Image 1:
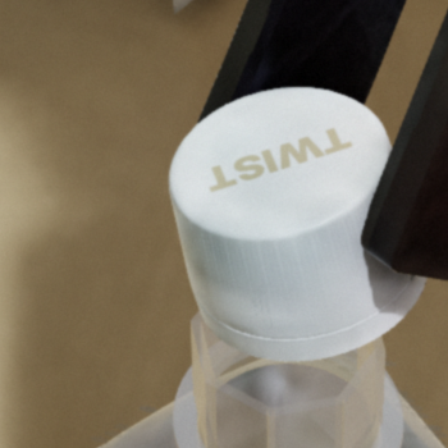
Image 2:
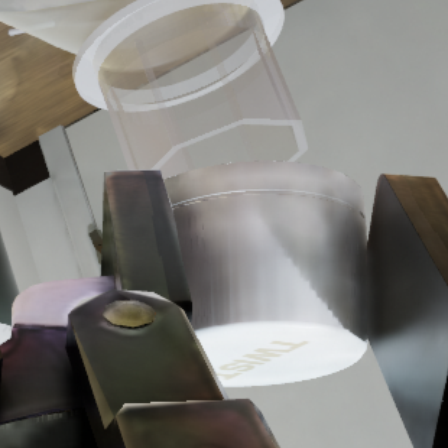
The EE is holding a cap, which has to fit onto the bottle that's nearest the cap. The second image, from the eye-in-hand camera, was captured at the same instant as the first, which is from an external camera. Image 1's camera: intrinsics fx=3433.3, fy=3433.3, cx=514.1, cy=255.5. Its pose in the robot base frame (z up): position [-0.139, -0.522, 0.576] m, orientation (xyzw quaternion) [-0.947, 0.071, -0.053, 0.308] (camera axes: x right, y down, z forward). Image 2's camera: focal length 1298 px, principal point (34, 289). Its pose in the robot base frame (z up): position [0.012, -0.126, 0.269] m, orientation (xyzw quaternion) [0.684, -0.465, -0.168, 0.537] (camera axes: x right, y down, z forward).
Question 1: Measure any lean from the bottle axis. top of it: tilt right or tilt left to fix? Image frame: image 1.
right
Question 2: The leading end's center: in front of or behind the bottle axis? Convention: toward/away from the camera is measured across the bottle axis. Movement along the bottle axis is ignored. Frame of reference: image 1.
Behind
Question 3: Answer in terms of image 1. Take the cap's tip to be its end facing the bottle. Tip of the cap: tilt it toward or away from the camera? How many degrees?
Away, 10°
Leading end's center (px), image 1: (312, 275)
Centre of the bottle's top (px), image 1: (288, 336)
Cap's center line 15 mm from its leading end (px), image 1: (290, 195)
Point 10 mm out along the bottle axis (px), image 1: (288, 293)
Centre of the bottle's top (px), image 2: (223, 167)
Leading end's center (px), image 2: (244, 209)
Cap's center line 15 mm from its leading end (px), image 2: (251, 311)
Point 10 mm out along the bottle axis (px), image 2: (246, 227)
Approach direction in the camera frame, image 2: [-0.27, -0.89, 0.37]
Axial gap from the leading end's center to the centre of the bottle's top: 9.2 mm
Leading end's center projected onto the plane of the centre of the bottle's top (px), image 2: (223, 152)
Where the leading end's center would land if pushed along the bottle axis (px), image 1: (312, 314)
